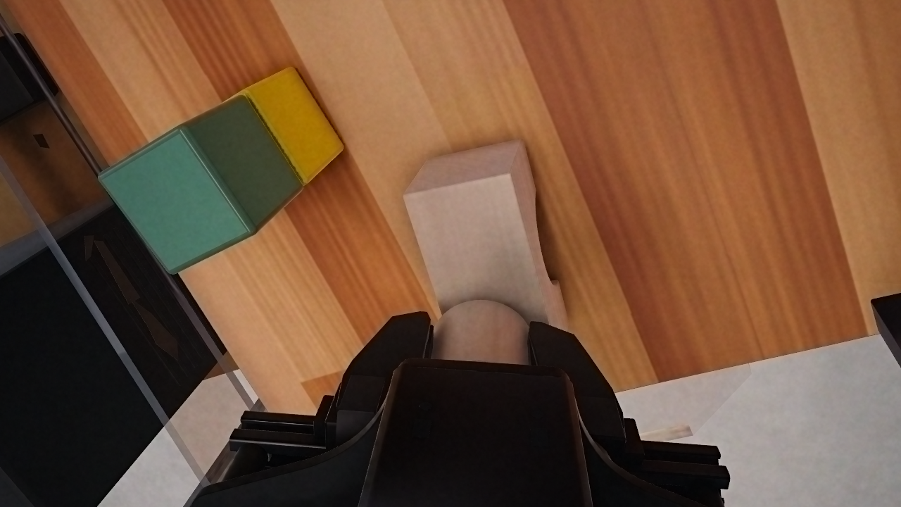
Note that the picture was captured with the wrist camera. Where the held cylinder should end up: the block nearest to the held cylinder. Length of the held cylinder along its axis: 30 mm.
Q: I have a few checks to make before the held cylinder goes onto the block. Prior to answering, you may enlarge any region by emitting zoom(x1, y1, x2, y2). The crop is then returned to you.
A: zoom(190, 27, 670, 507)
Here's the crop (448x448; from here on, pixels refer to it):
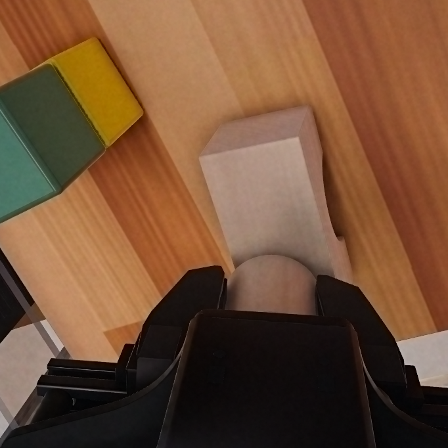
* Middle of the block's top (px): (275, 244)
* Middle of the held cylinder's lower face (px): (272, 296)
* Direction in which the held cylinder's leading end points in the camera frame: [0.07, -0.40, 0.92]
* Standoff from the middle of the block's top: 3.7 mm
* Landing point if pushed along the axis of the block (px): (274, 290)
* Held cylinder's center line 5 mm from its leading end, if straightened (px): (269, 306)
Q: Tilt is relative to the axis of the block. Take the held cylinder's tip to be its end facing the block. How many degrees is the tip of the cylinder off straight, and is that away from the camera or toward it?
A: 5°, away from the camera
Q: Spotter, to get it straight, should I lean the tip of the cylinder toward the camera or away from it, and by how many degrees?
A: Toward the camera, 5°
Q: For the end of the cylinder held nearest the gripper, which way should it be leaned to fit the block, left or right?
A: left
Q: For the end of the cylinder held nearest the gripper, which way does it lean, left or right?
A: right
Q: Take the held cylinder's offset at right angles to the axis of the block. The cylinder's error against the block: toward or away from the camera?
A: Away
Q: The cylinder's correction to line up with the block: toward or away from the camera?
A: Toward
